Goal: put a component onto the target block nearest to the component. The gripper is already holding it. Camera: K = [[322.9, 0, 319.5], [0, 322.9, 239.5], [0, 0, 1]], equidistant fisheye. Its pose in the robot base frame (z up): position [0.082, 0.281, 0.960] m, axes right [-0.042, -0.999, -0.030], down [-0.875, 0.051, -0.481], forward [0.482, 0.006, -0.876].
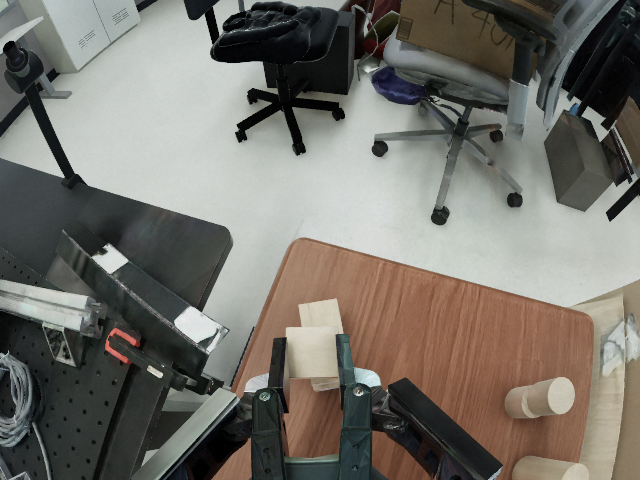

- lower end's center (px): [313, 354]
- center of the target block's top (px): [312, 350]
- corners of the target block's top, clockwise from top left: [288, 327], [335, 325], [338, 373], [289, 375]
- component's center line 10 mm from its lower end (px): [312, 352]
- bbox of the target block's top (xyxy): [288, 325, 338, 375]
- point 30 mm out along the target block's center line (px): [309, 341]
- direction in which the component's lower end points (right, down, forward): [0.03, 0.47, 0.88]
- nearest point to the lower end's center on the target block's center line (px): [312, 348]
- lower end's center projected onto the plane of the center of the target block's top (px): [314, 356]
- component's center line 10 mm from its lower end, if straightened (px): [312, 352]
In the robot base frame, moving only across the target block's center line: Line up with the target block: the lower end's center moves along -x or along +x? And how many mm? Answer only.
+x, 3.8 mm
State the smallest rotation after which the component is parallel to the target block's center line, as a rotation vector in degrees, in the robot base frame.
[0, 1, 0]
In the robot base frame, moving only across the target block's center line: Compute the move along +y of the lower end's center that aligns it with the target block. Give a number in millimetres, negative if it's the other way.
0.7
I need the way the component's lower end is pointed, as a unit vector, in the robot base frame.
[0.02, 0.00, -1.00]
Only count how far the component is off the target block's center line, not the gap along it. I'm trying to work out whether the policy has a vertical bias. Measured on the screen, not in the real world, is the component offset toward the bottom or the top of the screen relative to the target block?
Bottom
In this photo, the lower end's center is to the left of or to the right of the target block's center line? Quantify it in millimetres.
right, 0.9 mm
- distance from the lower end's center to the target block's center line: 3.9 mm
